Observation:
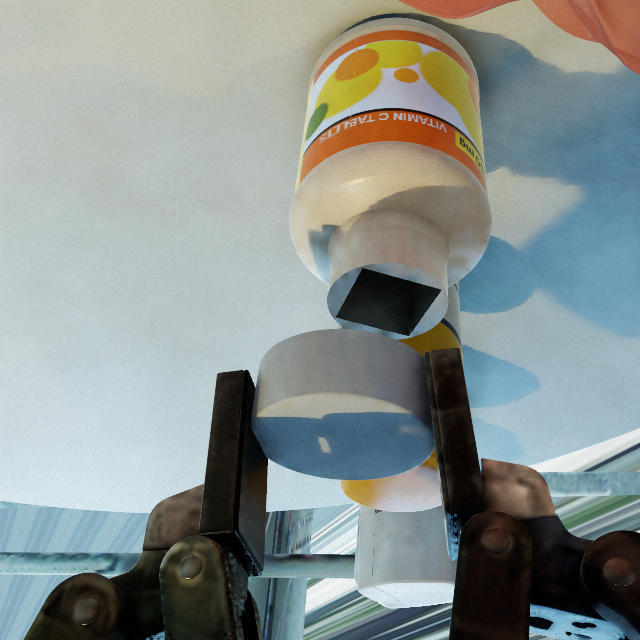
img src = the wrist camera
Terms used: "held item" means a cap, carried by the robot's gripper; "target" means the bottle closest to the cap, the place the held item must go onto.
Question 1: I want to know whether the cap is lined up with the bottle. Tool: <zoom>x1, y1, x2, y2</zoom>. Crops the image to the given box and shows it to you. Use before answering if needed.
<zoom>230, 160, 570, 500</zoom>
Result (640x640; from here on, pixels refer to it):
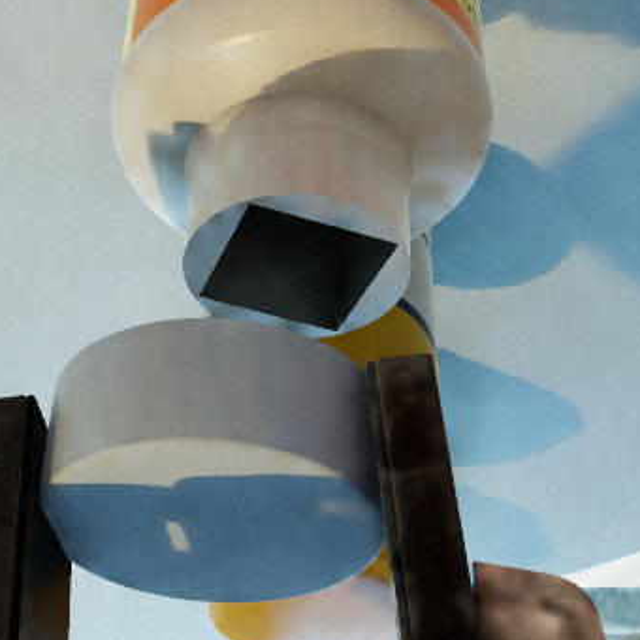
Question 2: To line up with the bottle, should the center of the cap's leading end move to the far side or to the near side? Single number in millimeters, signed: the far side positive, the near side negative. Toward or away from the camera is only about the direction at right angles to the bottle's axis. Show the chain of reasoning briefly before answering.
Leading end at [217, 414], bottle at [295, 271]
Gap along the axis ≈ 28.7 mm
Pushed straight on, it lands at [229, 233]
Its miss has a component of 35.2 px to the near side
Scale that way ≈ 4.81 px/mm
Offset = 35.2 / 4.81 = 7.3 mm
So: +7.3
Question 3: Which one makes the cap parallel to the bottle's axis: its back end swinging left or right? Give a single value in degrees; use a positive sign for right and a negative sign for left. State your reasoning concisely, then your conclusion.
Leading end at [217, 414]
10 mm back along its center line: [212, 488]
If it were straight, that would be at [212, 487]
The difference has a component of 0.3 px right
At about 8.7 px/mm, that's 0.3 / 8.7 = 0.0 mm
Its back end leans asin(0.0 / 10) = 0° that way
So: 0
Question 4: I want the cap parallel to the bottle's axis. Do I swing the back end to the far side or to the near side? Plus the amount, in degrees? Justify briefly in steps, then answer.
If it were straight, the cap would be seen about 57° from end-on
It's seen about 58° from end-on
Its back end leans 58 - 57 = 1° to the far side, so its leading end points to the near side
So: 1° to the near side
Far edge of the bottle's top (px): [290, 339]
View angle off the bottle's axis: 51°
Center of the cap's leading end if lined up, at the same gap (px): [290, 450]
